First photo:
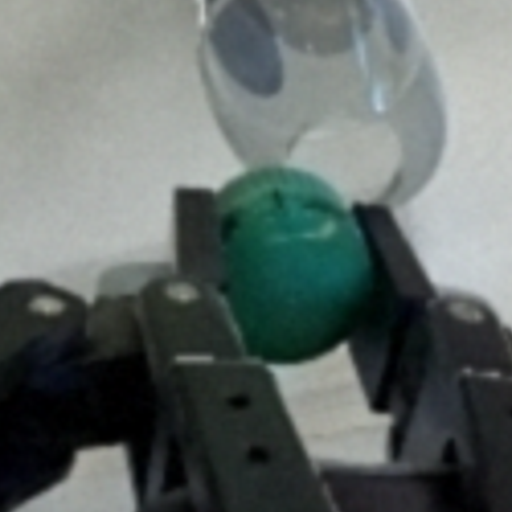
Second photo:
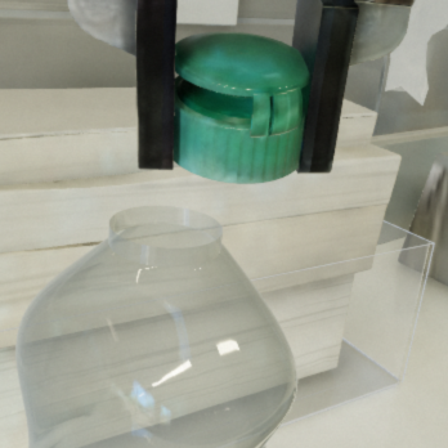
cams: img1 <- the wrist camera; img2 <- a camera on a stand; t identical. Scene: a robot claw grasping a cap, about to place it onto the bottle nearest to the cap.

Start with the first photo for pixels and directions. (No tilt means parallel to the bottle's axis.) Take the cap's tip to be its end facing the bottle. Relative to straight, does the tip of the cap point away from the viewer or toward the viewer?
away
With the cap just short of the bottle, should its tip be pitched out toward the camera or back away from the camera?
Out toward the camera
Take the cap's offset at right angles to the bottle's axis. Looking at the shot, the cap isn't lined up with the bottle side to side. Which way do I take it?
Right
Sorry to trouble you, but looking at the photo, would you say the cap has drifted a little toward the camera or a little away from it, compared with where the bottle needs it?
away
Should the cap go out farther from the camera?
No
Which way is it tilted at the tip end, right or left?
left
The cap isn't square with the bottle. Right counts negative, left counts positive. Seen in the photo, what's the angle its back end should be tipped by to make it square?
7°
